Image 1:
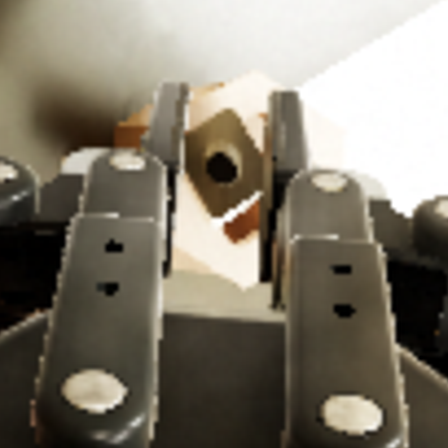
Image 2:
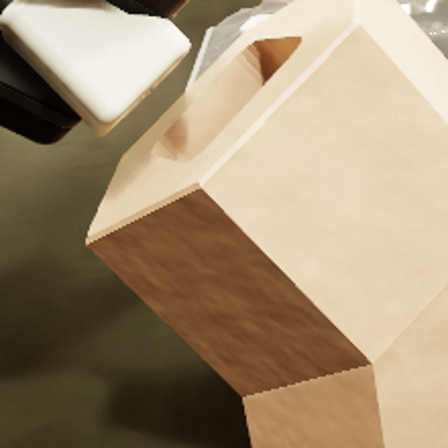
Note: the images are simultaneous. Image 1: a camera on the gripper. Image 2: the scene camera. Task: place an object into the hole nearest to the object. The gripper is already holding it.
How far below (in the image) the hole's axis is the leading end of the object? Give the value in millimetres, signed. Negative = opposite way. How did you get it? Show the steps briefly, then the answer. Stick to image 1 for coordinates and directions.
Leading end at (219, 175), hole at (249, 179)
Gap along the axis ≈ 6.1 mm
Pushed straight in, it lands at (216, 175)
Its miss has a component of 3.9 px up in the image
Scale that way ≈ 4.75 px/mm
Offset = 3.9 / 4.75 = 0.8 mm
Final answer: -0.8
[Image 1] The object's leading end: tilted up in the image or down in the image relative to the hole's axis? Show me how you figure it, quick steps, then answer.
Leading end at (219, 175)
10 mm back along its center line: (221, 167)
If it were straight, that would be at (225, 176)
The difference has a component of 8.3 px up in the image
At about 5.15 px/mm, that's 8.3 / 5.15 = 1.6 mm
Its rear end leans asin(1.6 / 10) = 9° that way, so its leading end points down in the image
Final answer: Down
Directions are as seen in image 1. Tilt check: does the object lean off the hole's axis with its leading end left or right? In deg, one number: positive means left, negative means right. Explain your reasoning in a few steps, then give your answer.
Leading end at (219, 175)
10 mm back along its center line: (221, 167)
If it were straight, that would be at (225, 176)
The difference has a component of 3.4 px left
At about 5.2 px/mm, that's 3.4 / 5.2 = 0.7 mm
Its rear end leans asin(0.7 / 10) = 4° that way, so its leading end points right
Final answer: -4
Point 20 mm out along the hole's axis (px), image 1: (263, 180)
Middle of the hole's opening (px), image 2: (223, 97)
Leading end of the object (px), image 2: (146, 94)
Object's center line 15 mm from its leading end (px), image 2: (55, 1)
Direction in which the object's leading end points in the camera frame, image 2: [0.70, 0.71, 0.10]
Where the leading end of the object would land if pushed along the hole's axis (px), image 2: (181, 130)
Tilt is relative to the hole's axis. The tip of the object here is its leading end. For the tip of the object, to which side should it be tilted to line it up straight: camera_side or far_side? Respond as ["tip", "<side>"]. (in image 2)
["tip", "far_side"]
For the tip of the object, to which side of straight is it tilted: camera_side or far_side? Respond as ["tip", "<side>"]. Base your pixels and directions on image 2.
["tip", "camera_side"]
